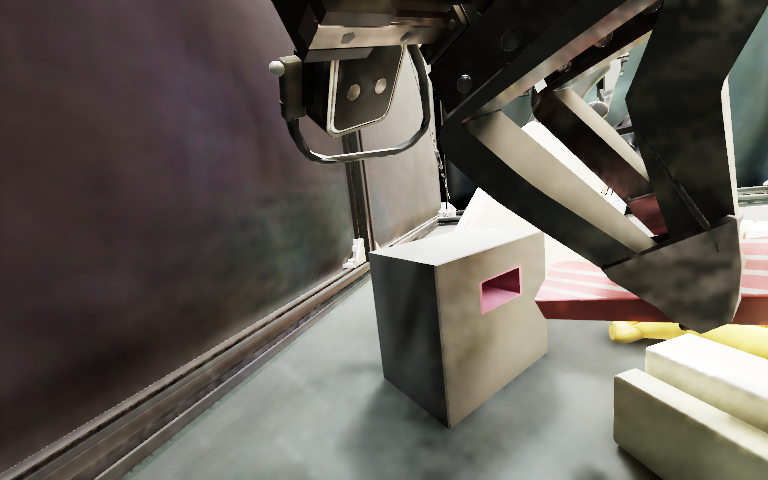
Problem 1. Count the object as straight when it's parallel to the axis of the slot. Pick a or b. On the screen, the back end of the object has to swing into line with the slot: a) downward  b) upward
a
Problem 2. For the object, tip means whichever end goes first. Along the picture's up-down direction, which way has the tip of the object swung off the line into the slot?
Downward
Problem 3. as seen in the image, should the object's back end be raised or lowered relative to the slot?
it should be lowered.
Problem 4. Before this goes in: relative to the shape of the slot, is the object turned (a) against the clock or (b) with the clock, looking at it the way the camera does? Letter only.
a
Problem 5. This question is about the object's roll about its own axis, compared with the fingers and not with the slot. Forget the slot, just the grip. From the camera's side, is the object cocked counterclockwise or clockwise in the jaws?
counterclockwise
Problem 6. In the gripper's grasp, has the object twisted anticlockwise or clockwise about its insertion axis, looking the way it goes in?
Anticlockwise
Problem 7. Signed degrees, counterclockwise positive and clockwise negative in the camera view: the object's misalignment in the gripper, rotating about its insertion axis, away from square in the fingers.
7.6°
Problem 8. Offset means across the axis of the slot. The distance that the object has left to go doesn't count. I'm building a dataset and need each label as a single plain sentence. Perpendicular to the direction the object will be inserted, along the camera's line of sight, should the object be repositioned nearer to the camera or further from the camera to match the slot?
It should be repositioned further from the camera.
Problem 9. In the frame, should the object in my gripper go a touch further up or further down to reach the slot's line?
down
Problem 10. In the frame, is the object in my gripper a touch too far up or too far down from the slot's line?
up
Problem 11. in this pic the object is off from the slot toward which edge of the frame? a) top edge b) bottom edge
a
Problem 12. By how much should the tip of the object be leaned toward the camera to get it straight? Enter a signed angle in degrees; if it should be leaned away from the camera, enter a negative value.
3.6°
